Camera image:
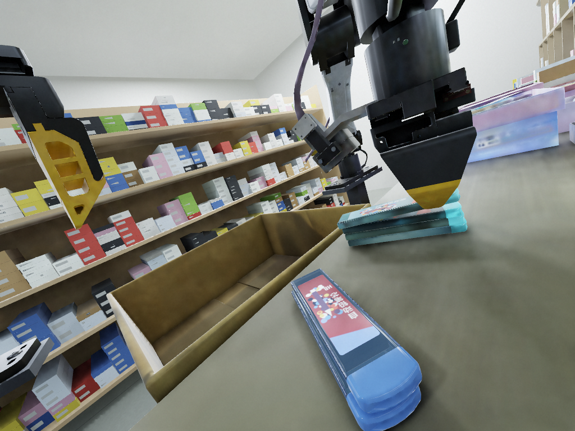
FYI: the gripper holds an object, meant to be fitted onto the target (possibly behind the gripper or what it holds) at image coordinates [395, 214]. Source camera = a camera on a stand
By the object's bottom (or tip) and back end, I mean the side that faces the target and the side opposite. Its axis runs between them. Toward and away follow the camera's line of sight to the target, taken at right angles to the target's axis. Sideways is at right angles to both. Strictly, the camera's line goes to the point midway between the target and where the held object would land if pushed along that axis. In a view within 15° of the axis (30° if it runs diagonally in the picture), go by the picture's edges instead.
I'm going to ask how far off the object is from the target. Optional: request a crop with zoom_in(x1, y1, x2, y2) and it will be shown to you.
zoom_in(320, 120, 530, 330)
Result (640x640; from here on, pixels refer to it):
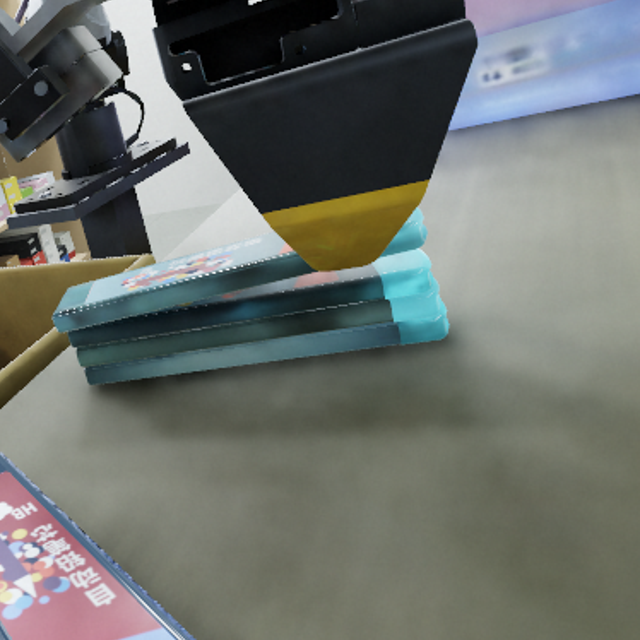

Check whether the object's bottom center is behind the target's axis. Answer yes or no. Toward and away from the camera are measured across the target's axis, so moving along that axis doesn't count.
no

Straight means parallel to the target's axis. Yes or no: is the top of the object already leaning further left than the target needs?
yes

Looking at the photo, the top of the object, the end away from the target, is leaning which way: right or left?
left

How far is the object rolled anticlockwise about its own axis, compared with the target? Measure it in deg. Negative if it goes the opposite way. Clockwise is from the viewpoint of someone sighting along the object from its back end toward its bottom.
-2

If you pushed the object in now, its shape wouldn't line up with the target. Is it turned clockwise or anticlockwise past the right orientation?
It's turned clockwise past it.

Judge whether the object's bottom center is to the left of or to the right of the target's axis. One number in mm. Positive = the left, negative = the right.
1

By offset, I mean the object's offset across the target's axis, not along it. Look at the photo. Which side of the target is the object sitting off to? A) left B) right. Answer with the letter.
A

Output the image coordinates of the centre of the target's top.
[228, 287]

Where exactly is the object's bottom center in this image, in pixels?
[222, 280]

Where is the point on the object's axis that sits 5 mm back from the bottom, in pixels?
[218, 267]

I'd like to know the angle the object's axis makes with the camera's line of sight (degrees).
70

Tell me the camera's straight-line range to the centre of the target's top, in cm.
26.1 cm

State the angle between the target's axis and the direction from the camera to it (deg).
70

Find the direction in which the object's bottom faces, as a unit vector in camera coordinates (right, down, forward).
[0.40, 0.90, 0.19]

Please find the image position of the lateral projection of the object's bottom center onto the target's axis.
[224, 272]

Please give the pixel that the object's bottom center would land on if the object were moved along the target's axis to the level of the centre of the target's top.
[226, 295]

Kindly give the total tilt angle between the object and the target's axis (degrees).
5
